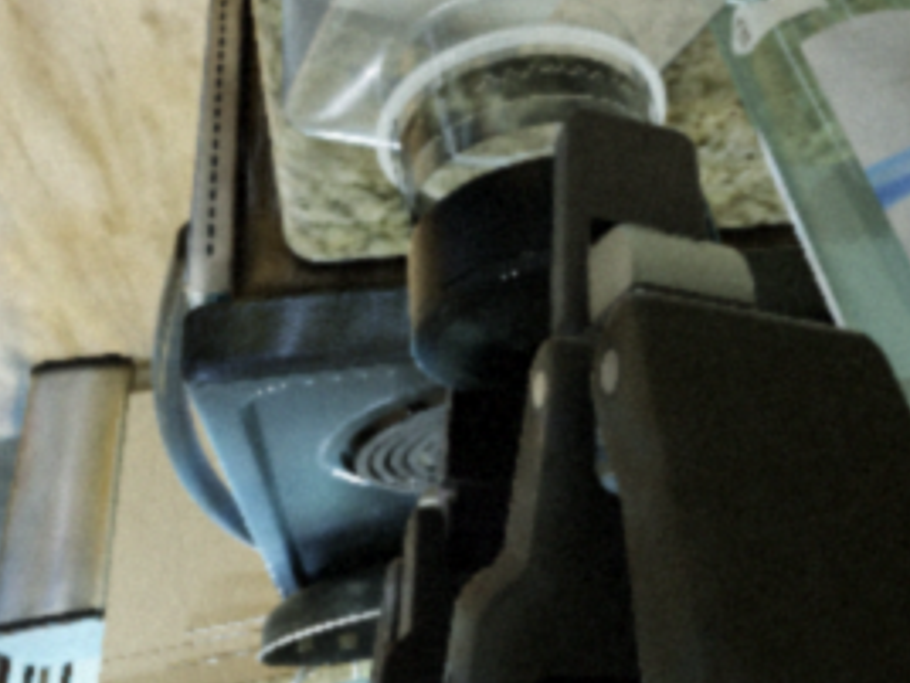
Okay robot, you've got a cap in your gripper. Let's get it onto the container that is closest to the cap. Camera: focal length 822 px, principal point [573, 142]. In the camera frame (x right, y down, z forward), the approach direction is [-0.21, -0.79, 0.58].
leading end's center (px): [561, 240]
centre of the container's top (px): [540, 203]
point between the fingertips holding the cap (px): [554, 217]
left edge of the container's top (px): [407, 234]
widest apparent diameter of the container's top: 271 px
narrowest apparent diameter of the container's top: 145 px
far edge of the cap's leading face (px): [575, 305]
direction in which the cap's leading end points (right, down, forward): [-0.14, -0.79, 0.60]
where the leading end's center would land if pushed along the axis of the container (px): [556, 216]
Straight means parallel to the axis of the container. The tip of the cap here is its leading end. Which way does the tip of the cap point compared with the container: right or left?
Right
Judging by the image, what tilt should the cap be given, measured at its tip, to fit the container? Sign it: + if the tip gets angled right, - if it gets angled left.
-3.7°
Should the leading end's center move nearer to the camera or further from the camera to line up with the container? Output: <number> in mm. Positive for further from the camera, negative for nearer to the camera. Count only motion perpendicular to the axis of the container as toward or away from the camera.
-6
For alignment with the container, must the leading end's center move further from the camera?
no
